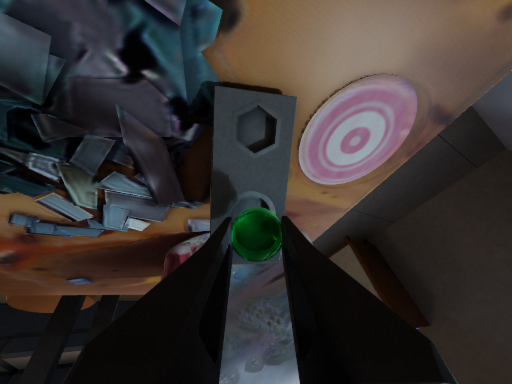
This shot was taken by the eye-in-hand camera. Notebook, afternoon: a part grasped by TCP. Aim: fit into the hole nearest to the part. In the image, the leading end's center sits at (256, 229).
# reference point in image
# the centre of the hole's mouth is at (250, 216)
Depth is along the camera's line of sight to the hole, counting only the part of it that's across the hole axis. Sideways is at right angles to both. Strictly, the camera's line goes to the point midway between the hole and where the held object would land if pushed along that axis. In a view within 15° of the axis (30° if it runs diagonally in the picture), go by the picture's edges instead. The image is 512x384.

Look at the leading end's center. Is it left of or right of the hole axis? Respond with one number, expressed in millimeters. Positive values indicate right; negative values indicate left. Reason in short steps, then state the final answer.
Leading end at (256, 229), hole at (250, 216)
Gap along the axis ≈ 23.1 mm
Pushed straight in, it lands at (250, 217)
Its miss has a component of 0.4 px right
Scale that way ≈ 1.38 px/mm
Offset = 0.4 / 1.38 = 0.3 mm
Answer: 0.3

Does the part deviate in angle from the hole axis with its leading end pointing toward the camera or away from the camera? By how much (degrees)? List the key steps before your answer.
Leading end at (256, 229)
10 mm back along its center line: (256, 236)
If it were straight, that would be at (260, 237)
The difference has a component of 1.9 px toward the camera
At about 1.63 px/mm, that's 1.9 / 1.63 = 1.2 mm
Its rear end leans asin(1.2 / 10) = 7° that way, so its leading end points away from the camera
Answer: away, 7°

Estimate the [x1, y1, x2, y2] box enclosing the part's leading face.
[232, 206, 280, 252]

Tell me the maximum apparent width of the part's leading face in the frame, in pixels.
48 px

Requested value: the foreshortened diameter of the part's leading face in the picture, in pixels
46 px

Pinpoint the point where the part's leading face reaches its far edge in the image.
(266, 250)

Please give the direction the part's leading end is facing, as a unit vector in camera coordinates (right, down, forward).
[0.00, -0.16, 0.99]
